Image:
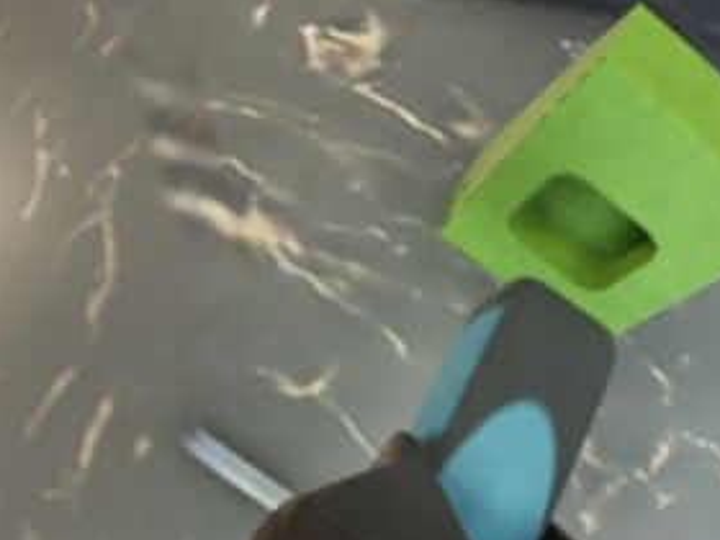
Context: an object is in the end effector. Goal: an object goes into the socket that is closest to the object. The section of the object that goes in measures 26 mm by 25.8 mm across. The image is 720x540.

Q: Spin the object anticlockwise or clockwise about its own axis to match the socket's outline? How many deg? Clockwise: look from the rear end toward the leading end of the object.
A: 0 degrees
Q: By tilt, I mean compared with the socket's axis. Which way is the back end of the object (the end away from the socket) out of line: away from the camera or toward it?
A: Away from the camera
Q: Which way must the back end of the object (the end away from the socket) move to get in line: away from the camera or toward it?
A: Toward it
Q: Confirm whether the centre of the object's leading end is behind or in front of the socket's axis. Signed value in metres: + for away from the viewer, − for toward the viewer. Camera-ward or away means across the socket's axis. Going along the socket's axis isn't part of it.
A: 0.005
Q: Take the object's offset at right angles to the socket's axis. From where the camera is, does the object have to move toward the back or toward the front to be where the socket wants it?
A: front
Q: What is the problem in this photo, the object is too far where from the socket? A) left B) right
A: B
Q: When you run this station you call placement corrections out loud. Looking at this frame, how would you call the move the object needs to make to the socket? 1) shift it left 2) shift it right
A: 1
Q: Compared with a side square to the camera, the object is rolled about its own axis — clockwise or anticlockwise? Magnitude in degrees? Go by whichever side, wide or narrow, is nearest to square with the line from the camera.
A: 20 degrees clockwise
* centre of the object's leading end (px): (551, 314)
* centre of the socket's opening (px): (579, 236)
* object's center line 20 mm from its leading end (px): (511, 399)
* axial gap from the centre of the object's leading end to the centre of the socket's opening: 0.018 m
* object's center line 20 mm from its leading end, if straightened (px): (512, 393)
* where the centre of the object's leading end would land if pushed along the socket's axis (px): (580, 254)
